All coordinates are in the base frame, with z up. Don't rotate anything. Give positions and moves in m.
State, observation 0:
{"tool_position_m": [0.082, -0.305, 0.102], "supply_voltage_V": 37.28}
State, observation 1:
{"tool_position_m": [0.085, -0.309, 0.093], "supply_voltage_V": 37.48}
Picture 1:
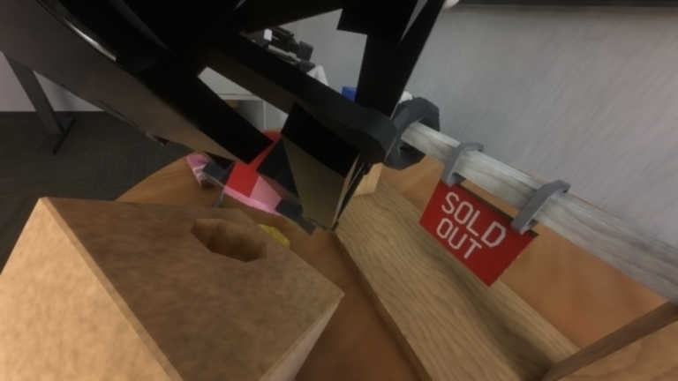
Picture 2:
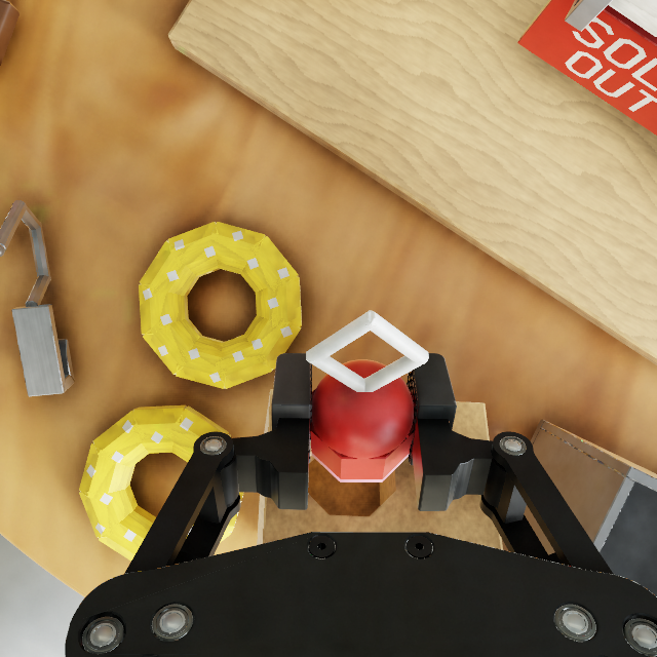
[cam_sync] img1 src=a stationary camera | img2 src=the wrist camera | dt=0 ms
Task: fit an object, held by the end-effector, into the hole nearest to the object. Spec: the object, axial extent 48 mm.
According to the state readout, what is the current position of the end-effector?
[0.085, -0.309, 0.093]

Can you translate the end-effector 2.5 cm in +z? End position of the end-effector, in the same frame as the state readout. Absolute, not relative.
[0.085, -0.309, 0.118]

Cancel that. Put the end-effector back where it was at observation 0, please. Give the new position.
[0.082, -0.305, 0.102]
